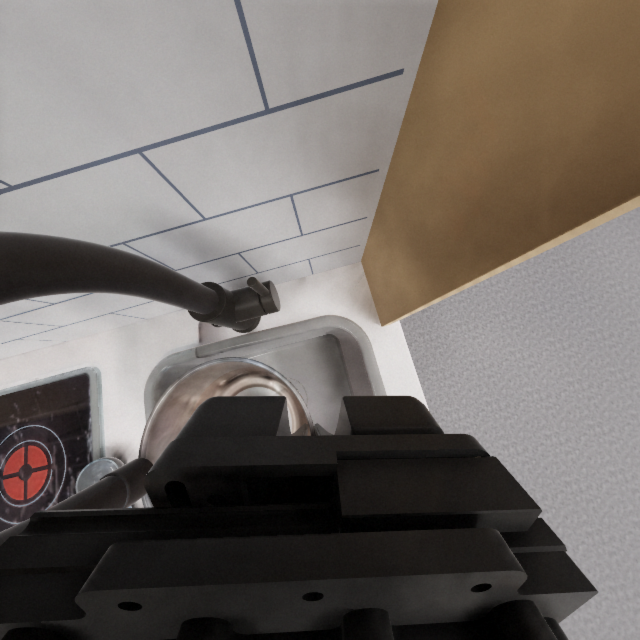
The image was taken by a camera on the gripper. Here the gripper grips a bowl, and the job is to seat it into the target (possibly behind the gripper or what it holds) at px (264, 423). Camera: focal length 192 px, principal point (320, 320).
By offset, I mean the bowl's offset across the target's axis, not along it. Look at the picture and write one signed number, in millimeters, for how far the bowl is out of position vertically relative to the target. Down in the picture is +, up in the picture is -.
-5.3 mm

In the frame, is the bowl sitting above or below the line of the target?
Above

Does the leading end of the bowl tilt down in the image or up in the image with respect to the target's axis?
down

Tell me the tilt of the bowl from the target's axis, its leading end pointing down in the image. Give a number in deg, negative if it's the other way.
3
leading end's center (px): (256, 425)
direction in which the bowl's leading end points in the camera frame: [0.09, 0.21, 0.97]
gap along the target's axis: 18.6 mm
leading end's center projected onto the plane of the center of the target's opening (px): (263, 418)
